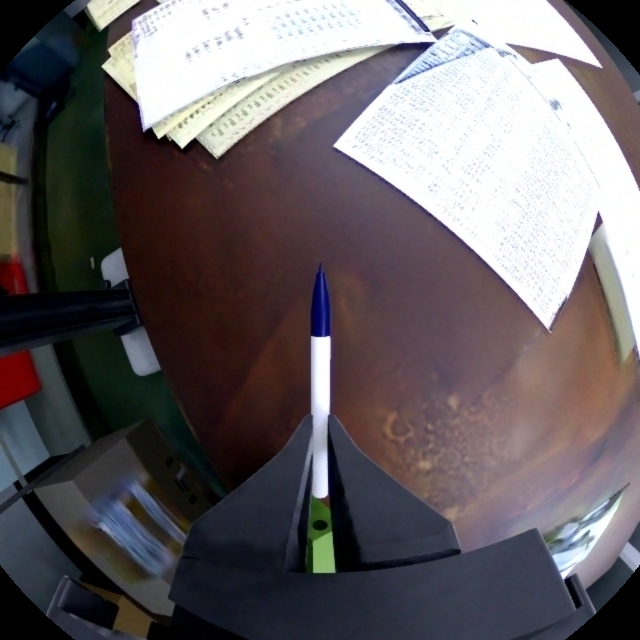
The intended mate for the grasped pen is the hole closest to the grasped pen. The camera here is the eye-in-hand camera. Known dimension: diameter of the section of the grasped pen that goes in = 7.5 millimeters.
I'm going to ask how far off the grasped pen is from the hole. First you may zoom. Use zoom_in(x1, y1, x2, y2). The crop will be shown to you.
zoom_in(260, 420, 380, 540)
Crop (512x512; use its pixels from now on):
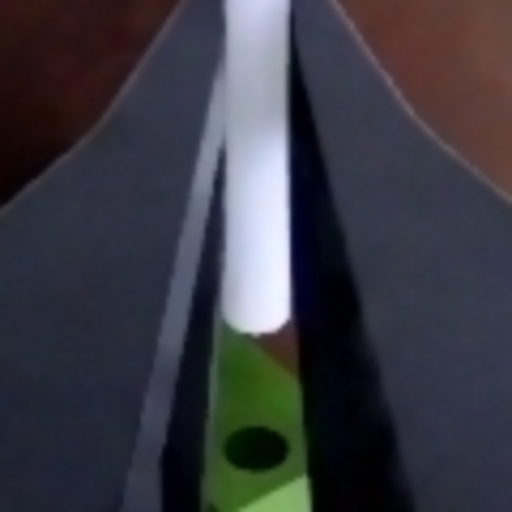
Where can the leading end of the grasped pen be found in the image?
[256, 312]
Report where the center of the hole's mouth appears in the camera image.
[255, 448]
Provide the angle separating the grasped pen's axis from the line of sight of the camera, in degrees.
47°
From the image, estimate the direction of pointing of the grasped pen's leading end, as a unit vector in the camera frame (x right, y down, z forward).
[0.00, 0.99, 0.13]
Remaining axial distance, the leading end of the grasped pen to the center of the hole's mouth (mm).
27.2 mm
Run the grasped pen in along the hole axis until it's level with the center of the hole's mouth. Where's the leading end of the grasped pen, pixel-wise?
[254, 457]
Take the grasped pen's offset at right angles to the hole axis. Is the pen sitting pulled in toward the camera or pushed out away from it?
Pulled in toward the camera, 1.6 mm.
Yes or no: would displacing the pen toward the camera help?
No
